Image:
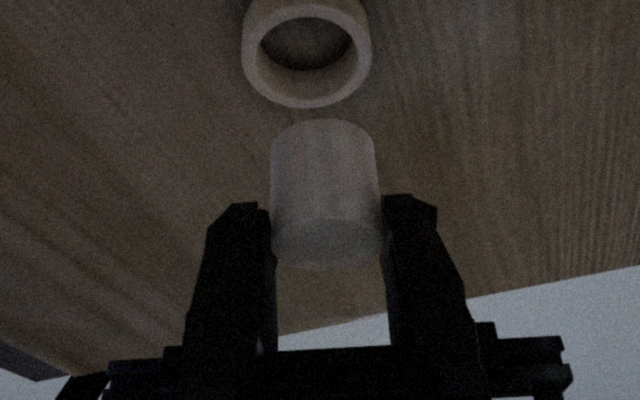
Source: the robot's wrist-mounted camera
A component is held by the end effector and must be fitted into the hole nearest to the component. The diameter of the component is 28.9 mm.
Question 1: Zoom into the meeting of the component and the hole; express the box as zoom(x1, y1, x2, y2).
zoom(120, 0, 470, 350)
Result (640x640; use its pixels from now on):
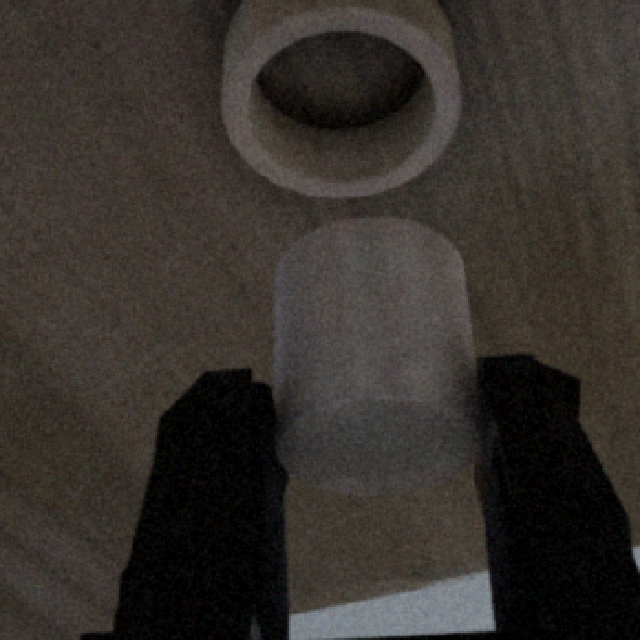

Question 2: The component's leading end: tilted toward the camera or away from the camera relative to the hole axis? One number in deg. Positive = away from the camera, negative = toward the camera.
-4.6

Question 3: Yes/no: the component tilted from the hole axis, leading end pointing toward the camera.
yes

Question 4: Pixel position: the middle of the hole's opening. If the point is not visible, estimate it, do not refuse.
(342, 112)

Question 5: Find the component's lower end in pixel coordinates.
(369, 277)

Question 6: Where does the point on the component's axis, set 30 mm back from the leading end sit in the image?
(379, 450)

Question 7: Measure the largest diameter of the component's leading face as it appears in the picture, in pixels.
188 px

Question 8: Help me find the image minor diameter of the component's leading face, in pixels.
115 px

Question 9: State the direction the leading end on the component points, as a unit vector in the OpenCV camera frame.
[-0.04, -0.84, 0.54]

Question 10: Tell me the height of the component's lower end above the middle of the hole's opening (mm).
35.2 mm

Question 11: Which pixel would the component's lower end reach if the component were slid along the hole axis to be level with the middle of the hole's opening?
(359, 126)

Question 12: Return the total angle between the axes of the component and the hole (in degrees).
4.6°
